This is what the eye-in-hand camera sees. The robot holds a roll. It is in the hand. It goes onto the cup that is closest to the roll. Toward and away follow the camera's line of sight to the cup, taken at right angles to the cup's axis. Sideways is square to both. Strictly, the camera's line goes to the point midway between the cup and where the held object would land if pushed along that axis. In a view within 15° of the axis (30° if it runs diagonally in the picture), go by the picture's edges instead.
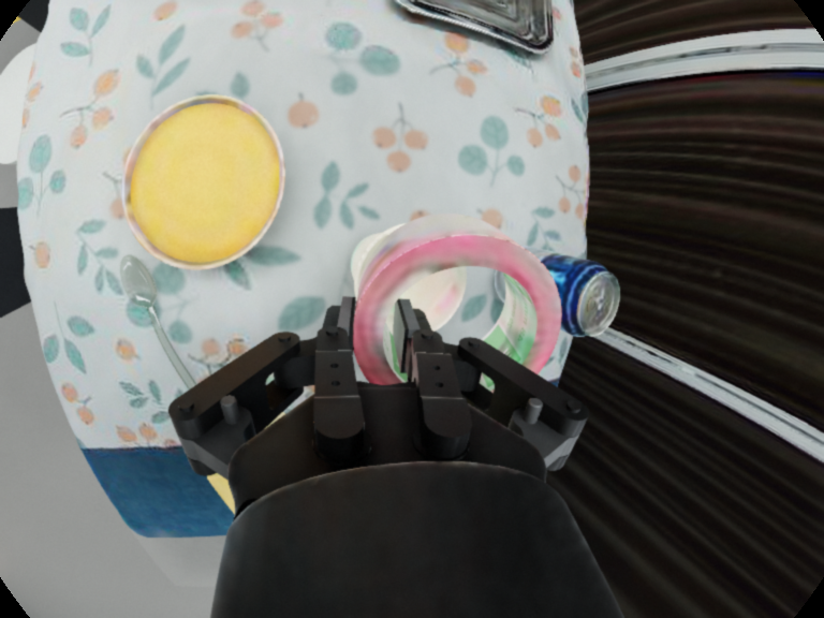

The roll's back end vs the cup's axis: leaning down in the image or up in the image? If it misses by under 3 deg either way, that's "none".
Down
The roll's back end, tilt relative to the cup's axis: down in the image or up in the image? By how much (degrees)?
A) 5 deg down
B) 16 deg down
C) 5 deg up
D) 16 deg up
B
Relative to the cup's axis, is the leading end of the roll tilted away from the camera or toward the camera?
Away
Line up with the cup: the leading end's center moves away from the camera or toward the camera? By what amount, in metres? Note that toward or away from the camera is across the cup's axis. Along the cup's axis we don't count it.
Toward, 0.0133 m
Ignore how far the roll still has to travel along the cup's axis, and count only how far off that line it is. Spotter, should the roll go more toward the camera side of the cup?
Yes
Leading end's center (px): (445, 300)
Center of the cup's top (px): (414, 283)
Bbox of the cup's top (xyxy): [354, 223, 467, 339]
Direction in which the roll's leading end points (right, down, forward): [-0.11, -0.45, 0.89]
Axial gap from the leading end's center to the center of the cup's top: 0.0226 m
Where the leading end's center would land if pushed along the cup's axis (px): (430, 292)
